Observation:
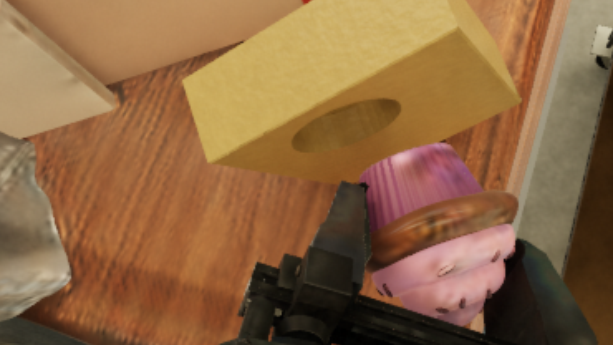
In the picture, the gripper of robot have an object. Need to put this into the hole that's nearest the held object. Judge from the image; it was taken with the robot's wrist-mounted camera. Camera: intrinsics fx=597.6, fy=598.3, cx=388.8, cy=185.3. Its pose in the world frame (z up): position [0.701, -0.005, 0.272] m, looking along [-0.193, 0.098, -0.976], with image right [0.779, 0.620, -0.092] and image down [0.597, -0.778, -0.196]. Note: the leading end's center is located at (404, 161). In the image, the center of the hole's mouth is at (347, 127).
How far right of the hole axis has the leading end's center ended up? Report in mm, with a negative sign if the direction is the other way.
13.6
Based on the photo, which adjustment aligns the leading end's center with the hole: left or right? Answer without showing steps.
Left
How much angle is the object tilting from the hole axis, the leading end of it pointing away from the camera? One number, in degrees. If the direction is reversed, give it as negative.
-2
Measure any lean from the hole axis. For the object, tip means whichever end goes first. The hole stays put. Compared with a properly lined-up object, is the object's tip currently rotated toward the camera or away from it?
The tip is rotated 2° toward the camera.
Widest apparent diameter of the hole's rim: 116 px
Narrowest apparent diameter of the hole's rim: 39 px
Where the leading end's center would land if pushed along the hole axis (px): (380, 99)
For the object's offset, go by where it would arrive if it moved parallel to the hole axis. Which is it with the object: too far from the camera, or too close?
Too close to the camera, 13.5 mm.
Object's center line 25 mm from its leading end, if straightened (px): (433, 235)
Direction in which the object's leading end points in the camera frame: [-0.33, -0.93, 0.18]
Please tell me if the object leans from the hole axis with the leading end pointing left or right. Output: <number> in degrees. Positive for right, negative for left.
1
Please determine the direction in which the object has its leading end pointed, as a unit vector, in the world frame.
[-0.84, 0.54, 0.04]
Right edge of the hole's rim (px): (401, 106)
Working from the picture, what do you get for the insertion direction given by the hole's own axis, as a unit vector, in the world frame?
[-0.86, 0.52, 0.00]
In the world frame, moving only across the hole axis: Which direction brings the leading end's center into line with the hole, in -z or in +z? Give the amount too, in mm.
-z, 13.3 mm
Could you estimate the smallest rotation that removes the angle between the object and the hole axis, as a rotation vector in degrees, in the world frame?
[-1, -2, 1]
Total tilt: 3 degrees
